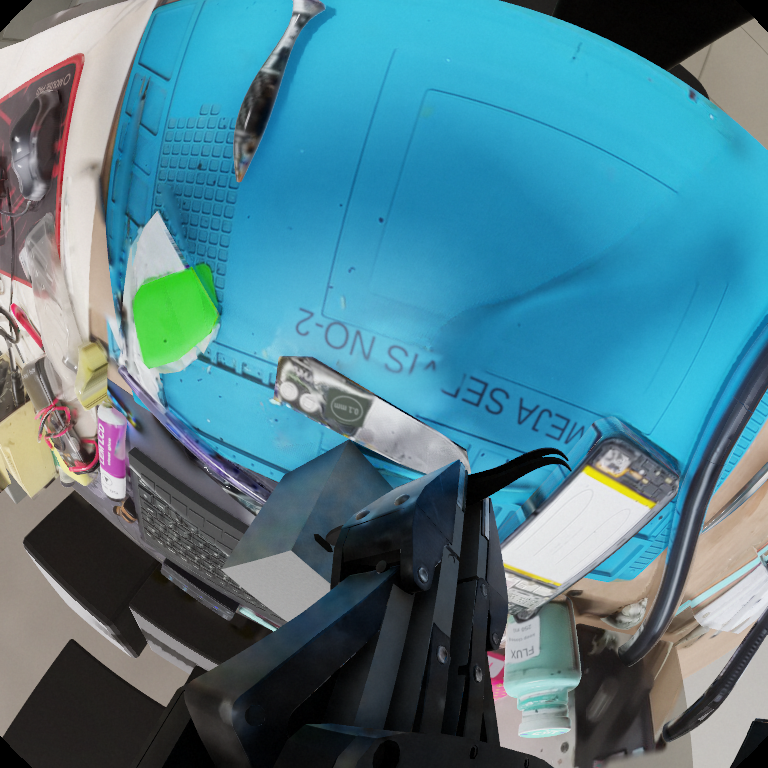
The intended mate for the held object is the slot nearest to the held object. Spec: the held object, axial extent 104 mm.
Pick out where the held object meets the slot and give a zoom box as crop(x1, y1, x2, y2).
crop(280, 490, 380, 590)
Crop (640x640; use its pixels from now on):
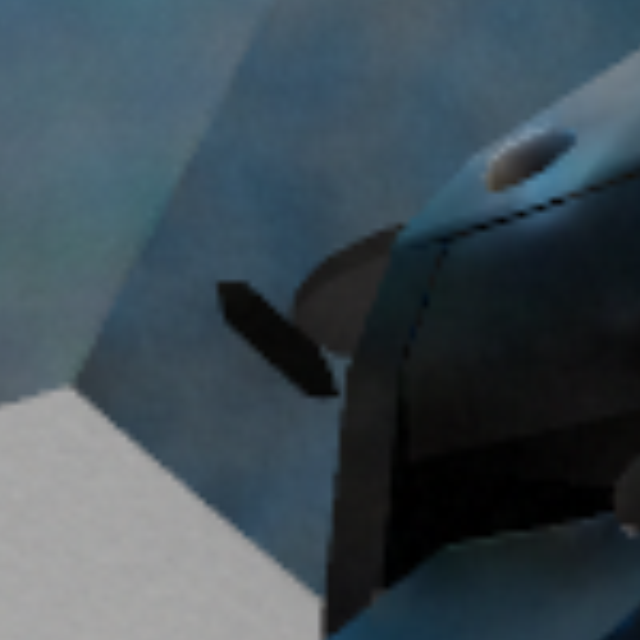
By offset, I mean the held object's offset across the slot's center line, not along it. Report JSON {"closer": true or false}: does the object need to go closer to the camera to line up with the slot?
{"closer": true}
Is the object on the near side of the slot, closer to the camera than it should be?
No
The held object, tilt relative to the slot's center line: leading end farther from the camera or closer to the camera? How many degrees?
0 degrees
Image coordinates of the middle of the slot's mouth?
(277, 340)
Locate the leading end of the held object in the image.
(314, 325)
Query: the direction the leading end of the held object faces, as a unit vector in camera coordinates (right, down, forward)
[-0.77, 0.47, 0.43]
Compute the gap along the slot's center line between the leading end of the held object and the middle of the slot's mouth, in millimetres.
2.3 mm
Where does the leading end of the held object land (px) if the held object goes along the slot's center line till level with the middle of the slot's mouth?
(292, 332)
